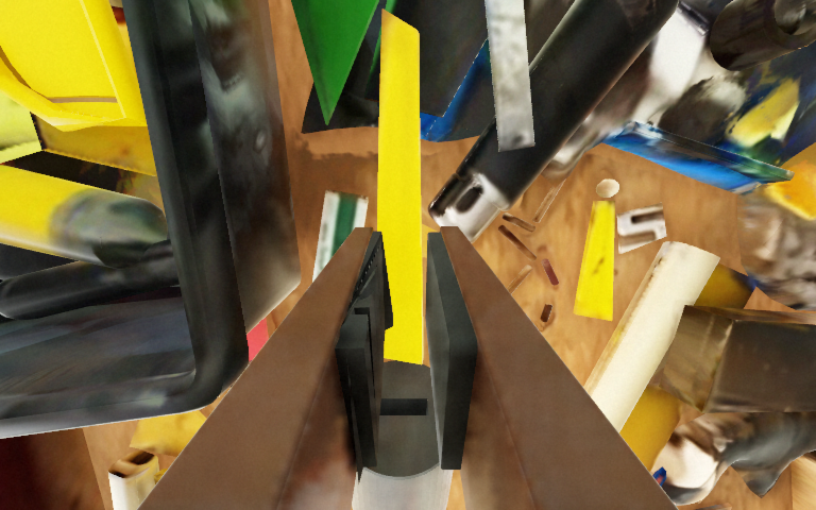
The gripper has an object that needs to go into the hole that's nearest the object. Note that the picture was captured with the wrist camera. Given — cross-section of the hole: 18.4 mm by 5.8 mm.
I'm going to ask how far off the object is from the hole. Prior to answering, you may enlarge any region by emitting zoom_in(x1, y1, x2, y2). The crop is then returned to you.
zoom_in(220, 210, 500, 490)
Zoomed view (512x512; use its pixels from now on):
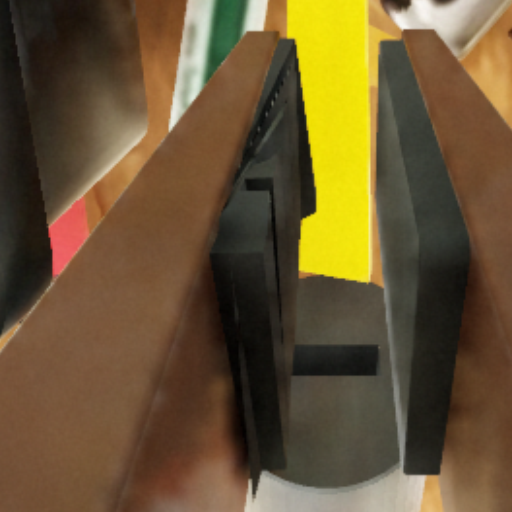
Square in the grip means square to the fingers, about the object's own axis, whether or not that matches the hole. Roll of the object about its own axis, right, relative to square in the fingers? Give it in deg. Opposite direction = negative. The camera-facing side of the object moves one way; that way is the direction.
-11
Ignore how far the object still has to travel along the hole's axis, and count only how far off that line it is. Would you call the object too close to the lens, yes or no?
No
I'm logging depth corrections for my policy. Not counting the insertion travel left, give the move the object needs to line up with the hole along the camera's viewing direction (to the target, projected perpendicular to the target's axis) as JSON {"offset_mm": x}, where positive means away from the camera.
{"offset_mm": -4}
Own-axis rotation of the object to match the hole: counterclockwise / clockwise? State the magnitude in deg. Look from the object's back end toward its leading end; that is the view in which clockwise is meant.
12° counterclockwise
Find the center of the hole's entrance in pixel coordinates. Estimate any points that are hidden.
(329, 359)
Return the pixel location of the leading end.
(327, 269)
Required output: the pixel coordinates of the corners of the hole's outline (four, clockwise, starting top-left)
(280, 344), (378, 344), (381, 375), (276, 375)
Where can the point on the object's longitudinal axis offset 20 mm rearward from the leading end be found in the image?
(327, 175)
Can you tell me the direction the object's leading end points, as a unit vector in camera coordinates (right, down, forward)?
[-0.02, 0.90, 0.43]
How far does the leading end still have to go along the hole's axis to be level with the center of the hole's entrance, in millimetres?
18 mm
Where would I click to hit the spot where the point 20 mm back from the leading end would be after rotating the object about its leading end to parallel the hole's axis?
(327, 175)
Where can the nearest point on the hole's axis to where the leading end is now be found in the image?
(329, 290)
